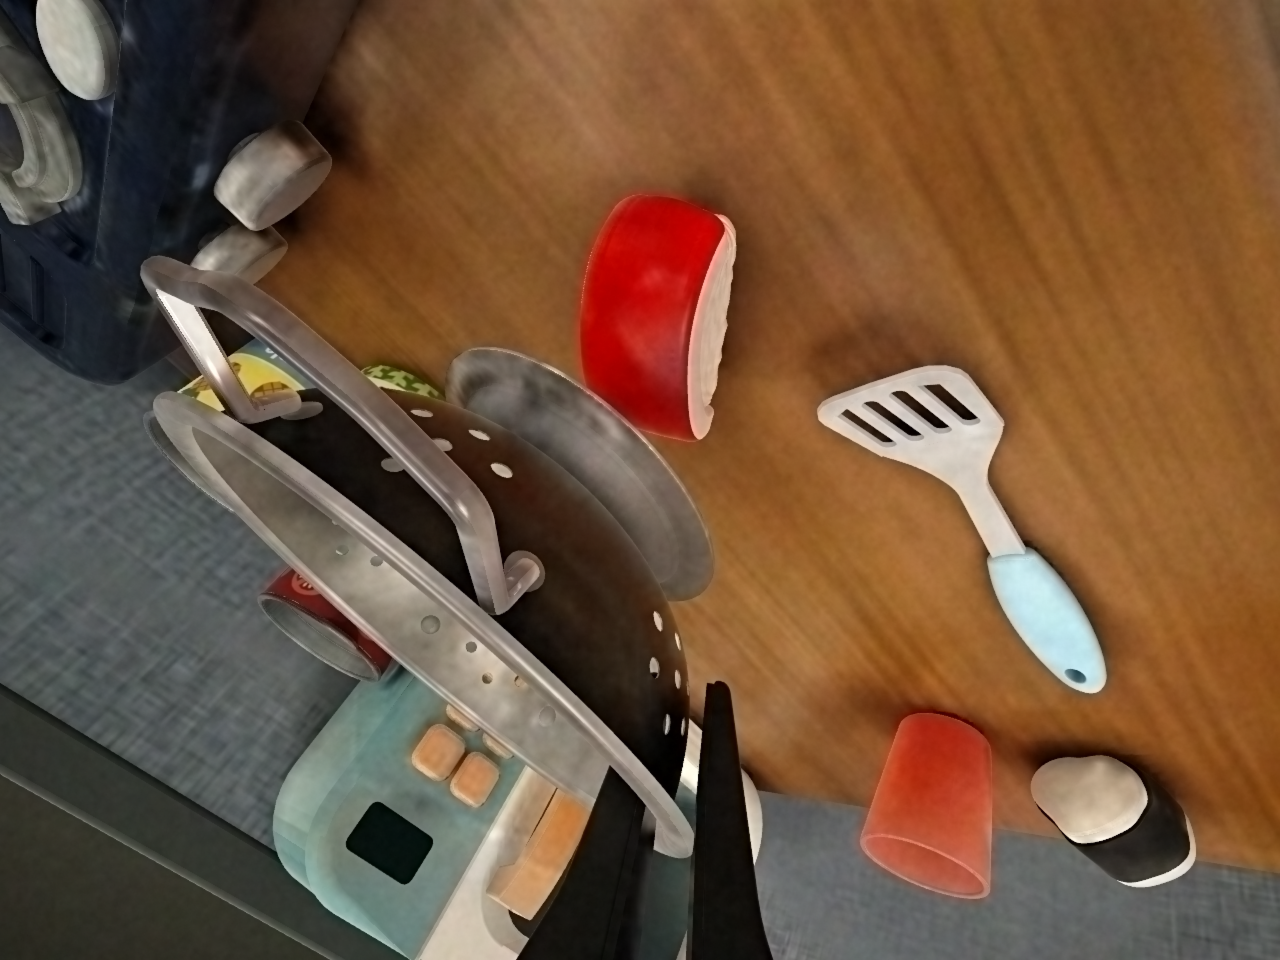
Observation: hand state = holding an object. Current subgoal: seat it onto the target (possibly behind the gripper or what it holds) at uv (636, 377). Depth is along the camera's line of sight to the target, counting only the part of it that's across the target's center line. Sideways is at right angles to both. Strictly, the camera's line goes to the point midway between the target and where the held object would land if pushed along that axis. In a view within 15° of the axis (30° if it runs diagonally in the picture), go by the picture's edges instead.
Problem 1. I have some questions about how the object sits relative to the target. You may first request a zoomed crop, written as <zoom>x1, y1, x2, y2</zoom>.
<zoom>390, 90, 980, 680</zoom>
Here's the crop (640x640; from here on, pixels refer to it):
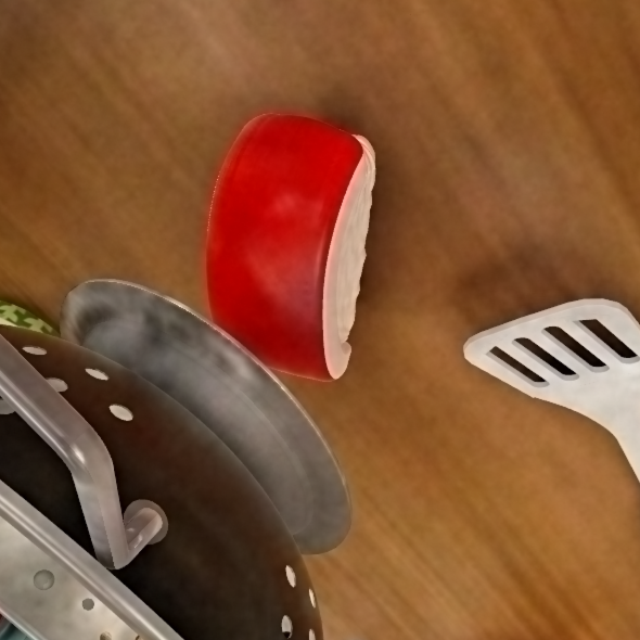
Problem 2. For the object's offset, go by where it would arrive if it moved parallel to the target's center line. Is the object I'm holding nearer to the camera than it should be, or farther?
It's nearer than it should be.
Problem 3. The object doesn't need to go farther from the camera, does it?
Yes, it does.
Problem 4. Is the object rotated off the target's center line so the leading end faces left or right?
Right
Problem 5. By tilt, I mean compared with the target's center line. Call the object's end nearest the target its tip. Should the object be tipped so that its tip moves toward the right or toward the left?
Its tip should move toward the left.
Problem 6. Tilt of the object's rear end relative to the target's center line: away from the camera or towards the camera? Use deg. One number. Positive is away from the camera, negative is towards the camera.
9
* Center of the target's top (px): (267, 311)
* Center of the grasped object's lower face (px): (199, 428)
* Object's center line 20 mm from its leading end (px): (120, 516)
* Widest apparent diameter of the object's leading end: 369 px
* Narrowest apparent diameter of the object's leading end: 152 px
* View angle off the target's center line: 46°
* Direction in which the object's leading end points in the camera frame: [0.57, -0.68, 0.47]
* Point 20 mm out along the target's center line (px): (221, 375)
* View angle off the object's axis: 66°
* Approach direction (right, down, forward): [0.42, -0.68, 0.60]
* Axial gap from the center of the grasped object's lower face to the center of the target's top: 34.1 mm
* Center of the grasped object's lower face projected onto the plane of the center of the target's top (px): (283, 309)
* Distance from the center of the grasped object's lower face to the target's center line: 3.8 mm
